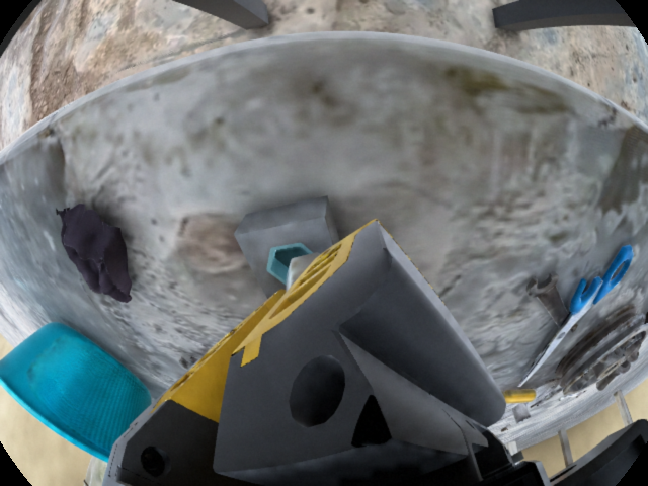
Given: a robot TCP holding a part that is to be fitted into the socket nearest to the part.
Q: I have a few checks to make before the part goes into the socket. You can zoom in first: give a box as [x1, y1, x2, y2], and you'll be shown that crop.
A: [220, 170, 370, 320]
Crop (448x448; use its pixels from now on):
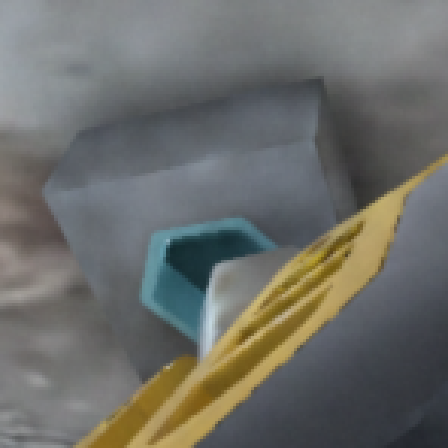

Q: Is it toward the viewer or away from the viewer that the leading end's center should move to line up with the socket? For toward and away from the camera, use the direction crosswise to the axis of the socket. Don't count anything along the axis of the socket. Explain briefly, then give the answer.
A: Leading end at (271, 305), socket at (222, 288)
Gap along the axis ≈ 5.2 mm
Pushed straight in, it lands at (275, 279)
Its miss has a component of 18.1 px toward the viewer
Scale that way ≈ 5.64 px/mm
Offset = 18.1 / 5.64 = 3.2 mm
Answer: Away

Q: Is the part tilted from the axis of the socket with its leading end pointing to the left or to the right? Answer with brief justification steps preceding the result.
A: Leading end at (271, 305)
10 mm back along its center line: (277, 361)
If it were straight, that would be at (263, 361)
The difference has a component of 12.9 px to the right
At about 8.43 px/mm, that's 12.9 / 8.43 = 1.5 mm
Its back end leans asin(1.5 / 10) = 9° that way, so its leading end points to the left
Answer: Left

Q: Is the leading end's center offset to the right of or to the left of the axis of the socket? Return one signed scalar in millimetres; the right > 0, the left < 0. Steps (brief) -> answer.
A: Leading end at (271, 305), socket at (222, 288)
Gap along the axis ≈ 5.2 mm
Pushed straight in, it lands at (275, 279)
Its miss has a component of 51.1 px to the right
Scale that way ≈ 7.44 px/mm
Offset = 51.1 / 7.44 = 6.9 mm
Answer: 6.9

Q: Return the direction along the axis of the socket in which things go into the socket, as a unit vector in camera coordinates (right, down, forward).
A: [0.06, -0.57, 0.82]

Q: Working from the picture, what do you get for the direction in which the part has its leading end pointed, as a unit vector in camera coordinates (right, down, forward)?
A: [-0.10, -0.58, 0.81]

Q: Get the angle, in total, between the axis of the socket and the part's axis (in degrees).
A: 9°
